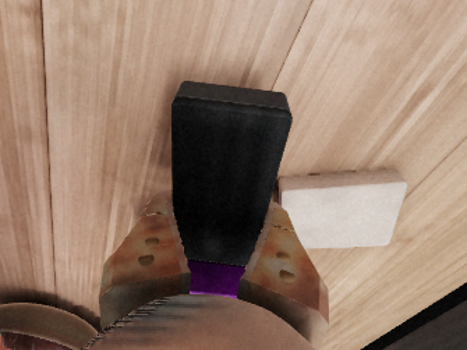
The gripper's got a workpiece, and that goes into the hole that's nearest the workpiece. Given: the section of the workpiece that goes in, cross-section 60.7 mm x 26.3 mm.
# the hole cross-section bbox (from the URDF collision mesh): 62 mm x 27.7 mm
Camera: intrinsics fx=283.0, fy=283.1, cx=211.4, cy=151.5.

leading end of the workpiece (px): (214, 248)
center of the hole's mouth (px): (217, 248)
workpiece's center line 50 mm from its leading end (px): (220, 204)
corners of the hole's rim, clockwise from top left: (181, 230), (254, 239), (256, 269), (176, 259)
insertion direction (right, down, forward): [-0.09, 0.81, 0.58]
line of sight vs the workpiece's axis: 35°
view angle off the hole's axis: 36°
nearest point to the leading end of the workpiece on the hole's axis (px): (217, 245)
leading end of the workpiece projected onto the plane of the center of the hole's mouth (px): (213, 251)

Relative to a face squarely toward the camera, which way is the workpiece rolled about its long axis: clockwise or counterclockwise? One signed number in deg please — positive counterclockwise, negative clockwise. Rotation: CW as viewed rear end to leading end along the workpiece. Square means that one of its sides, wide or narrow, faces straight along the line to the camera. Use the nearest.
2

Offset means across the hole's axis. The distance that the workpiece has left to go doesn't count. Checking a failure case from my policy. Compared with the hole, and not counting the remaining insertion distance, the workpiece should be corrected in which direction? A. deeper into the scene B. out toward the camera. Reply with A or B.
A

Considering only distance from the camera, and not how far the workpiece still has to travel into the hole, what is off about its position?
It is too close to the camera

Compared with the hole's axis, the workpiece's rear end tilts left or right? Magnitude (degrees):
left, 1°

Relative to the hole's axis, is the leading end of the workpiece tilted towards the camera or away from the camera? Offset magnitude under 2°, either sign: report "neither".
neither

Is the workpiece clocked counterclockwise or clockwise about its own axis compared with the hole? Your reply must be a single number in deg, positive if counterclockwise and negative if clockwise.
-1

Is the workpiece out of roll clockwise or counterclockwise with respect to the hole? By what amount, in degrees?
clockwise, 1°

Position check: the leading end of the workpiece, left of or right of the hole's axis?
left
